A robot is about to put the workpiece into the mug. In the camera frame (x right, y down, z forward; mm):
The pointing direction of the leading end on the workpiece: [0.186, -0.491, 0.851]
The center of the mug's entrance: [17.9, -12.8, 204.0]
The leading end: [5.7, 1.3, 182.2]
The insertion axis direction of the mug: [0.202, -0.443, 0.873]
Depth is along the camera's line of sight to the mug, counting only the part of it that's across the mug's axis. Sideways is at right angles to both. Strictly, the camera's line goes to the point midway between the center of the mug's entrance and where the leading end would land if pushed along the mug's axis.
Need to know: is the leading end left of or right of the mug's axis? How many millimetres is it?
left, 6 mm

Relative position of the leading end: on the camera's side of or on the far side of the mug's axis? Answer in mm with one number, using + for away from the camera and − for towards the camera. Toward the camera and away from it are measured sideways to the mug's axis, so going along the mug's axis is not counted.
4

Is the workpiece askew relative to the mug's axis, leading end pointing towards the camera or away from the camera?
towards

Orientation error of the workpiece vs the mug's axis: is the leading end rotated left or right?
left
